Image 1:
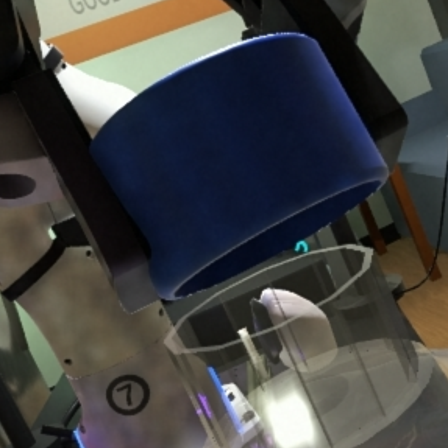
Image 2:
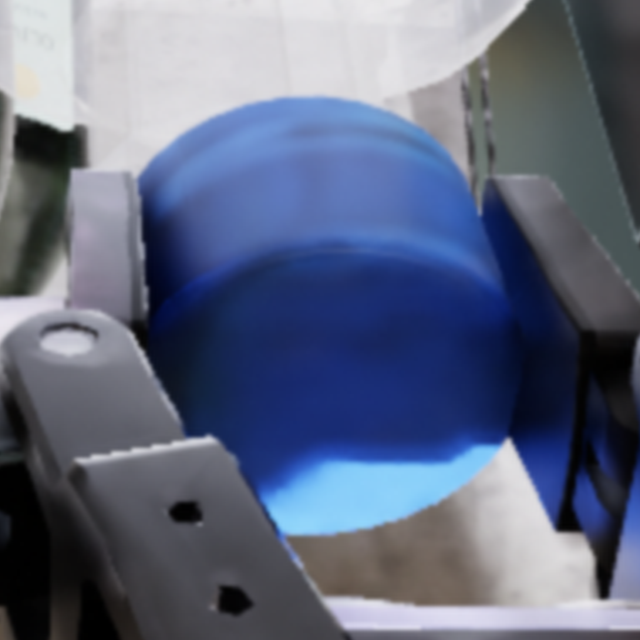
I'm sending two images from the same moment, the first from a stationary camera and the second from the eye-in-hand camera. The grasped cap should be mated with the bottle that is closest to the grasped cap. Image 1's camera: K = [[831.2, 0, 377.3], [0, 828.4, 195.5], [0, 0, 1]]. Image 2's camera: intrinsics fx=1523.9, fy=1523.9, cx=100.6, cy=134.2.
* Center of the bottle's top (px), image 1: (269, 294)
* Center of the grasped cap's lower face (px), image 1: (280, 239)
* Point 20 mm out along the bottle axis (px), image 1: (219, 182)
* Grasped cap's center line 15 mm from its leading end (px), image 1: (236, 160)
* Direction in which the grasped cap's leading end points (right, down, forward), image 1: [0.49, 0.86, -0.10]
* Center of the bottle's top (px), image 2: (239, 192)
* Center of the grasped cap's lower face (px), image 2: (292, 240)
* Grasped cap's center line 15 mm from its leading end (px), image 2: (309, 328)
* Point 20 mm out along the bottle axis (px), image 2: (255, 342)
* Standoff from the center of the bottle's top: 7.2 mm
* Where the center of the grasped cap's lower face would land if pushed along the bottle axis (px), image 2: (286, 188)
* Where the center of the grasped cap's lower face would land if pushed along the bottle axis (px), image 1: (297, 278)
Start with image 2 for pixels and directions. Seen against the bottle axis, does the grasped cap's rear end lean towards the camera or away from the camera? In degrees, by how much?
19 degrees towards
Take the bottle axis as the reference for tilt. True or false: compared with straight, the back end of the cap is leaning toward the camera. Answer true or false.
true
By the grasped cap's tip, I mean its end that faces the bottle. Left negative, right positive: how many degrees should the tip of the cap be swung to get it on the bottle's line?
2°
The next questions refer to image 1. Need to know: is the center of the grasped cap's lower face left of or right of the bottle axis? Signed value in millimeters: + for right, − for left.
5.1
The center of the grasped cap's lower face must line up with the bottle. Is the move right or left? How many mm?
5.1 mm left
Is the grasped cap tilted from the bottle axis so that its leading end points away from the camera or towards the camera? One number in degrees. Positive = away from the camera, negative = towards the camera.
-19
